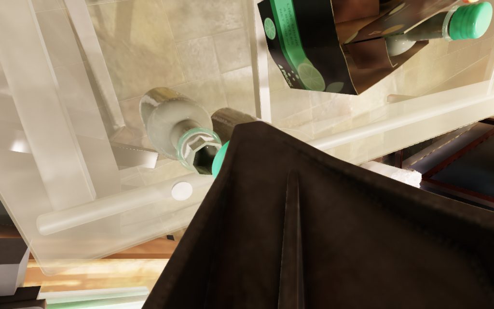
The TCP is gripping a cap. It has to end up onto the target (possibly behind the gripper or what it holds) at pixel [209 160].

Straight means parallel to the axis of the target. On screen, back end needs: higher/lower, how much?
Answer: Higher, 12°

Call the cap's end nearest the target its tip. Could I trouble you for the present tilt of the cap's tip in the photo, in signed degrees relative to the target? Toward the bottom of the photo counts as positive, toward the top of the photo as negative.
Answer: -12°

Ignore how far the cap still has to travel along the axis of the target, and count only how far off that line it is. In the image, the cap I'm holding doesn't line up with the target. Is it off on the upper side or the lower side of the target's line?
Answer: upper

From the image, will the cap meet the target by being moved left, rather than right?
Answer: Yes

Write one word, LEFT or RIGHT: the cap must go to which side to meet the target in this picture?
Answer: LEFT

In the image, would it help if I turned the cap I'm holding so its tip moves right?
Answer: Yes

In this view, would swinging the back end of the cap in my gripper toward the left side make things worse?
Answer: No
